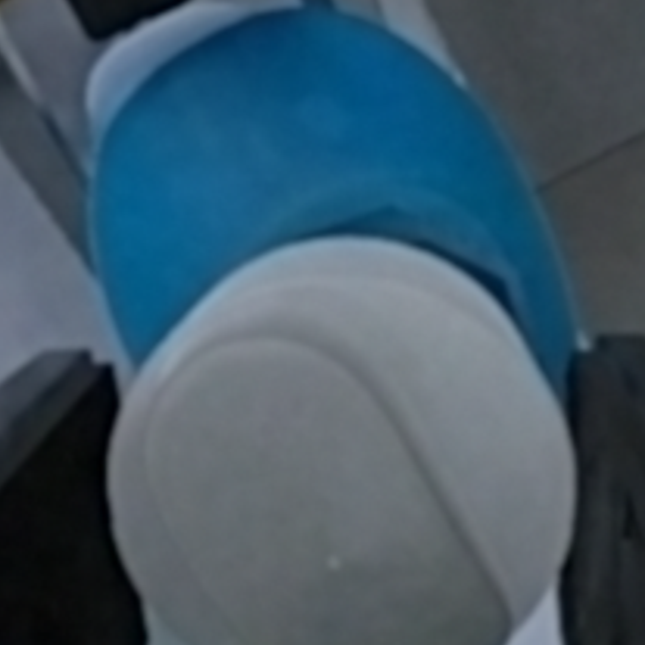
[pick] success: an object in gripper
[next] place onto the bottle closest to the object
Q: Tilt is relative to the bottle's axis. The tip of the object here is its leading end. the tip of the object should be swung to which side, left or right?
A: left

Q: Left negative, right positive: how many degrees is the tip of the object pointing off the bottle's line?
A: 15°

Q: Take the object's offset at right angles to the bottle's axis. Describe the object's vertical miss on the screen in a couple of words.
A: Too far down

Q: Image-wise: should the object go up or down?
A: Up

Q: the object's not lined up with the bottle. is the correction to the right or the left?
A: to the right
